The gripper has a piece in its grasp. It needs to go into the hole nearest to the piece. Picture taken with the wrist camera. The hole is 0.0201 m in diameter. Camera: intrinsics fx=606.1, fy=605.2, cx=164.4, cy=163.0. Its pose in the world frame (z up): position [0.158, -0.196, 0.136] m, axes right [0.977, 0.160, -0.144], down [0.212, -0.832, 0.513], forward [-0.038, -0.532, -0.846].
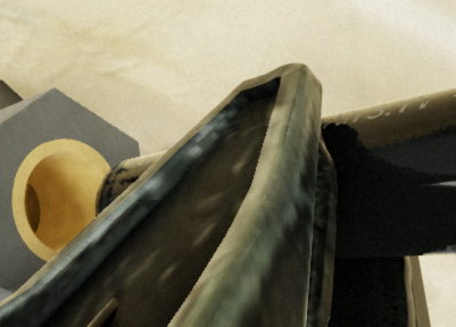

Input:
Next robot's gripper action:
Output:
Move the piece 3 mm up in the image and 2 mm toward the camera. Then slide it straight in.
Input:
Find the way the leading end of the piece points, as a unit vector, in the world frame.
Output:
[-0.65, -0.60, -0.46]
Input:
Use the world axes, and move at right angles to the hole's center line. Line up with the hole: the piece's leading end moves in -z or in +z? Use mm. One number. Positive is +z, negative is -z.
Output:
0
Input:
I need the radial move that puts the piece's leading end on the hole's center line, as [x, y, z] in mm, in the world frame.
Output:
[-2.7, 2.9, 0.0]
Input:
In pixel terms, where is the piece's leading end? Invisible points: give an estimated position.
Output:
(132, 210)
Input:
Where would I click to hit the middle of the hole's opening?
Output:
(70, 201)
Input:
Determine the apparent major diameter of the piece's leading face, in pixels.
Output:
101 px
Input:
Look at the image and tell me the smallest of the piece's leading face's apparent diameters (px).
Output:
80 px
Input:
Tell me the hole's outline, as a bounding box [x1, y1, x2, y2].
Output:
[24, 151, 110, 253]
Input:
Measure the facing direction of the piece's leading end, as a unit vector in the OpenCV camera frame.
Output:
[-0.66, 0.12, 0.74]
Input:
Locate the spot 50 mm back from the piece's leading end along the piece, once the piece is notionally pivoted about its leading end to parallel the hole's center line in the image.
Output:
(397, 178)
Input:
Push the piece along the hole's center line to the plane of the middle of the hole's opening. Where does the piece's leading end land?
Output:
(82, 216)
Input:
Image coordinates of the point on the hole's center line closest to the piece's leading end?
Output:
(119, 194)
